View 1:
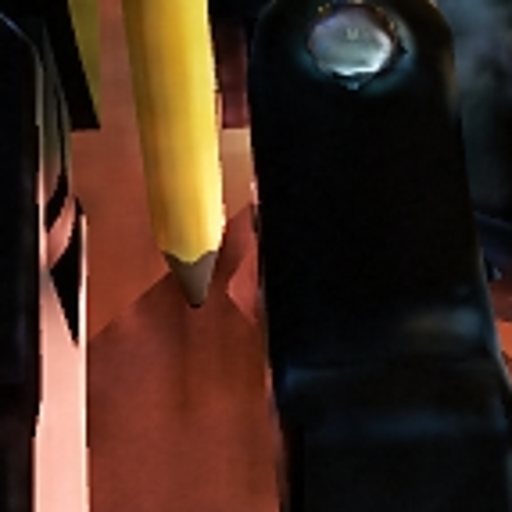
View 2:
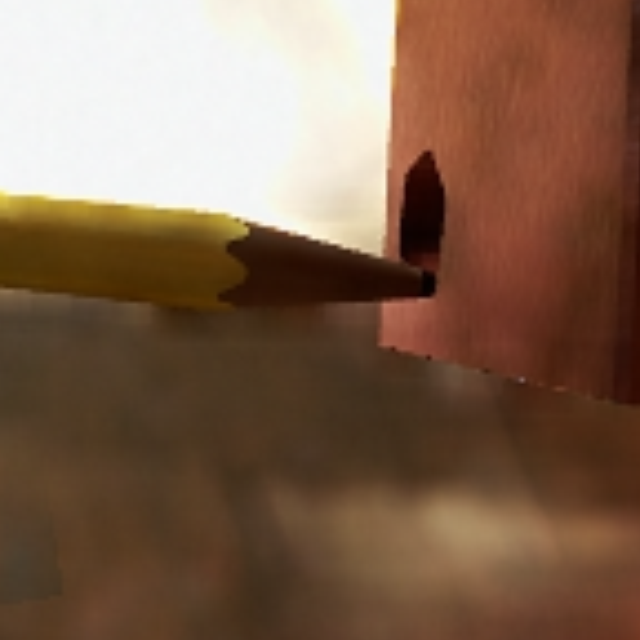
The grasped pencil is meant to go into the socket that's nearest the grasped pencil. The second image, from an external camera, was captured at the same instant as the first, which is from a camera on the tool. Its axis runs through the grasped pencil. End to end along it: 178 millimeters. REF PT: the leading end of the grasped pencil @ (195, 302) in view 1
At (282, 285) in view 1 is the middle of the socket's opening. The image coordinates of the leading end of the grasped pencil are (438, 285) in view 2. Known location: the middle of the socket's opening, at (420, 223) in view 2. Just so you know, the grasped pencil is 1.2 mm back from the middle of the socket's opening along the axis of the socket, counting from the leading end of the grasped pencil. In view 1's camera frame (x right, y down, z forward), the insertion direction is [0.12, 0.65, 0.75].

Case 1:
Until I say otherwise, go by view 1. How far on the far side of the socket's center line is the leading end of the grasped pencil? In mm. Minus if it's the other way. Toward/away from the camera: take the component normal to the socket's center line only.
-1.9
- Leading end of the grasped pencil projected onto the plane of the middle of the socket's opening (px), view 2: (453, 286)
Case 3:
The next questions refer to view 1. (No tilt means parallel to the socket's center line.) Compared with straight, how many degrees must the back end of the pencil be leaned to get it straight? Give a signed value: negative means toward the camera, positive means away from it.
+4.9°
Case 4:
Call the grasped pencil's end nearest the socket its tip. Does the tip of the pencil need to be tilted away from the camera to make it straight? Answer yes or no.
no
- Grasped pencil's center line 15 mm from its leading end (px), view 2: (240, 264)
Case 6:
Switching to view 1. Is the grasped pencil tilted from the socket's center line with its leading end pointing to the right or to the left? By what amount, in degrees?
1.0 degrees left
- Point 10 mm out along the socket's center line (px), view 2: (295, 219)
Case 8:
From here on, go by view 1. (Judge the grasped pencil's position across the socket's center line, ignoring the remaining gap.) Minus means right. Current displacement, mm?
9.6 mm
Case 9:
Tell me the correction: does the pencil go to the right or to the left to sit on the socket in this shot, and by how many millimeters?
To the right, 9.6 millimeters
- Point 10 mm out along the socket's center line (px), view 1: (278, 234)
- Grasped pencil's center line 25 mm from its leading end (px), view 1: (183, 185)
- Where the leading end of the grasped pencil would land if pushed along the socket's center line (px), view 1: (196, 308)
